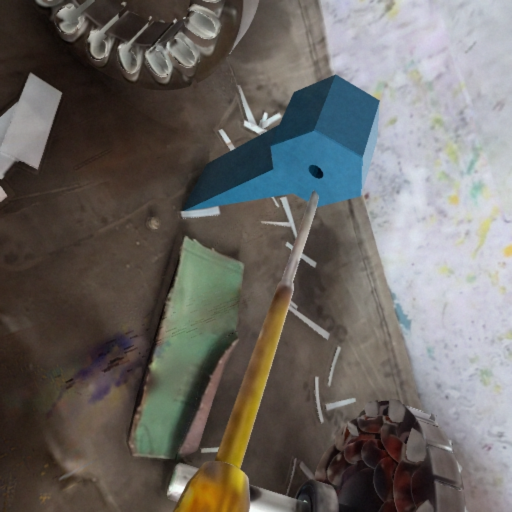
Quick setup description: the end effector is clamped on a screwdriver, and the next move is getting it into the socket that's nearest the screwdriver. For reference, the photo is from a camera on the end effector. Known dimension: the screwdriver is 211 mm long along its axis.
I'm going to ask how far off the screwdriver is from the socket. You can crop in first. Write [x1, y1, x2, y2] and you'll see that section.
[250, 130, 370, 250]
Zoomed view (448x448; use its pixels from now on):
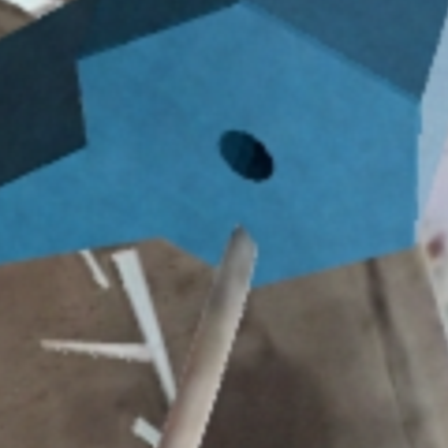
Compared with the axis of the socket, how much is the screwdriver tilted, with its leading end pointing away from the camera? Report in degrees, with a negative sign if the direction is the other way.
9
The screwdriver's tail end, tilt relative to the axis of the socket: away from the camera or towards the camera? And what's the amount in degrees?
towards, 9 deg
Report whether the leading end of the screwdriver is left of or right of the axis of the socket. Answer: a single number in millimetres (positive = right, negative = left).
2.9
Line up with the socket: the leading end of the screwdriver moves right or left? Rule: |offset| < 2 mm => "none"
left
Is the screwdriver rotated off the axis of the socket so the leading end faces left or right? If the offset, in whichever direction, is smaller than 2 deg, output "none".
none
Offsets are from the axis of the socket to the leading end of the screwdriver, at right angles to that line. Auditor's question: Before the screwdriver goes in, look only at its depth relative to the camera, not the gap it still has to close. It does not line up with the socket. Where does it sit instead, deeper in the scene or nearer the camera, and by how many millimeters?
Nearer the camera, 3.7 mm
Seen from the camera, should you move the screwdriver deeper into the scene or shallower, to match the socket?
Deeper
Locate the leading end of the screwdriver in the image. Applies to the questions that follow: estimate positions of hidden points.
[247, 236]
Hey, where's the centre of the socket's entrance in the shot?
[246, 156]
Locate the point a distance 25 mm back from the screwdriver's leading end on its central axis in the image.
[193, 398]
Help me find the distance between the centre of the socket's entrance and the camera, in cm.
22.3 cm
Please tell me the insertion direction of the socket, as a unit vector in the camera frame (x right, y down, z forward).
[0.31, -0.77, 0.55]
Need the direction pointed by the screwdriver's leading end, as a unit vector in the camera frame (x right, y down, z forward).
[0.27, -0.68, 0.68]
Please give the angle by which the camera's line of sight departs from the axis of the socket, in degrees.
46 deg
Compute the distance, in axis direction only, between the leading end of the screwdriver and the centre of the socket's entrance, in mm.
14.0 mm
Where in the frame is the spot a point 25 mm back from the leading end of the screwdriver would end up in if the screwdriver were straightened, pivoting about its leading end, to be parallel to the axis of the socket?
[180, 424]
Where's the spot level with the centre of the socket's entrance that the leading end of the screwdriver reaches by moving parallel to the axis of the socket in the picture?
[280, 141]
